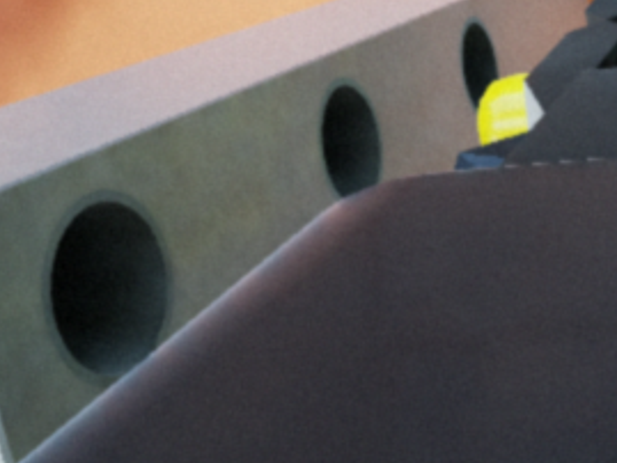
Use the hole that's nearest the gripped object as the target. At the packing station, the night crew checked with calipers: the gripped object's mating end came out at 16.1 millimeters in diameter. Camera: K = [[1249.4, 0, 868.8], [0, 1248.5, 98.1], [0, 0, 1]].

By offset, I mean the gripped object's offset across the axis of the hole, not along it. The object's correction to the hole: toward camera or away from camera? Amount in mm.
Away from camera, 3.9 mm.
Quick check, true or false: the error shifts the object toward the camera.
True
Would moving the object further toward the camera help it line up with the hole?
No
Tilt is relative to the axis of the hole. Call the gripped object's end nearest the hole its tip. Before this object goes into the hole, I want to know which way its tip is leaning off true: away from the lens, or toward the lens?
Away from the lens
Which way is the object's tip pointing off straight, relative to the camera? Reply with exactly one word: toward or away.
away
